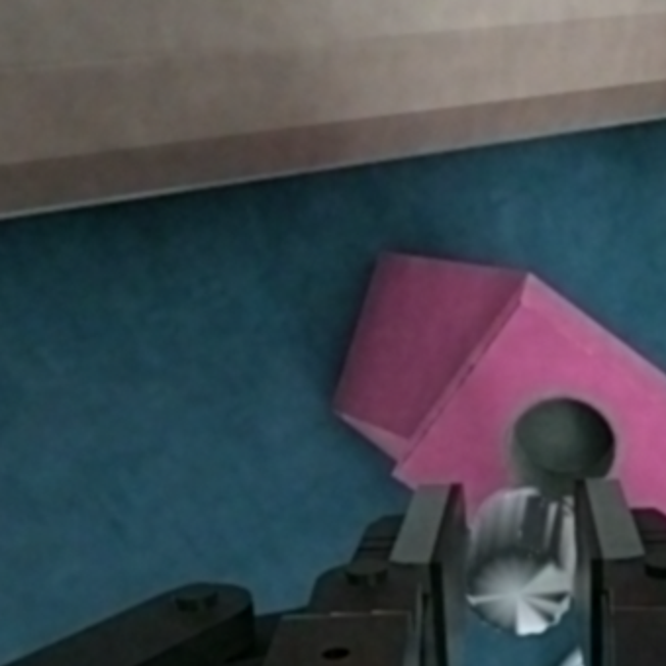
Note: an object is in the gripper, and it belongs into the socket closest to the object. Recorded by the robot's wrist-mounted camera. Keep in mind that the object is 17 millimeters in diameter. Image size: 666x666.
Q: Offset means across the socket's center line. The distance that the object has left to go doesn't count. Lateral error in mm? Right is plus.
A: -3.4 mm
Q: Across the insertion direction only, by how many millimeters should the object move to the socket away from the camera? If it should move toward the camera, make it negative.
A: -2.6 mm
